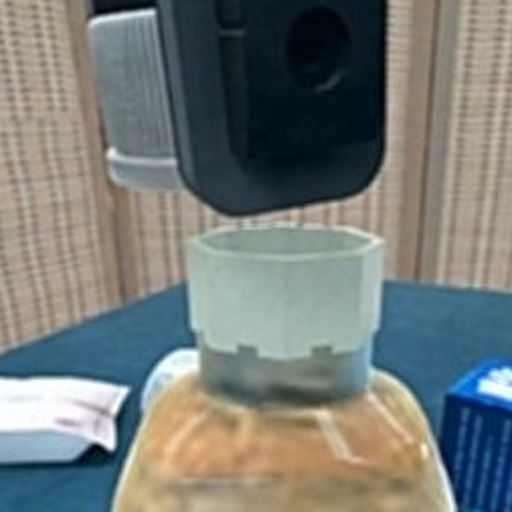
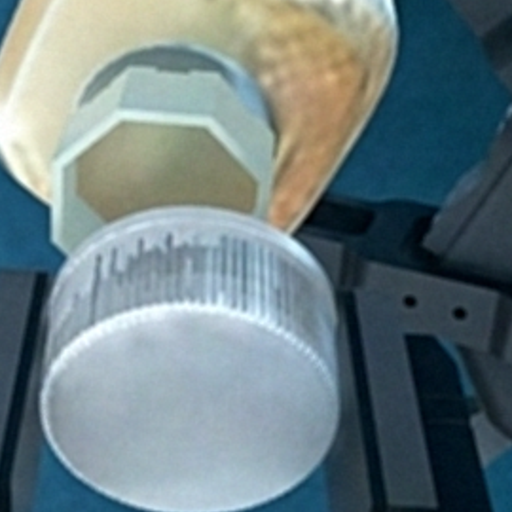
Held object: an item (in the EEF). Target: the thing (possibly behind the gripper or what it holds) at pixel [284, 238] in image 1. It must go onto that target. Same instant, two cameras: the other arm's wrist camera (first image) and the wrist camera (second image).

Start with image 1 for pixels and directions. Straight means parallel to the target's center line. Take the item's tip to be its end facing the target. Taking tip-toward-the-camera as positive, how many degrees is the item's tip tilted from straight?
-6 degrees
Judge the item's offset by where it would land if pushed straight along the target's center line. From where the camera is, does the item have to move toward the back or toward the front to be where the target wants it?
back
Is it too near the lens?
Yes
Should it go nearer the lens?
No
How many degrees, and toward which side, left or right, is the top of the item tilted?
5 degrees, left
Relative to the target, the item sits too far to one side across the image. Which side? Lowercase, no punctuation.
left
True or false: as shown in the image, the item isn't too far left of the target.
False
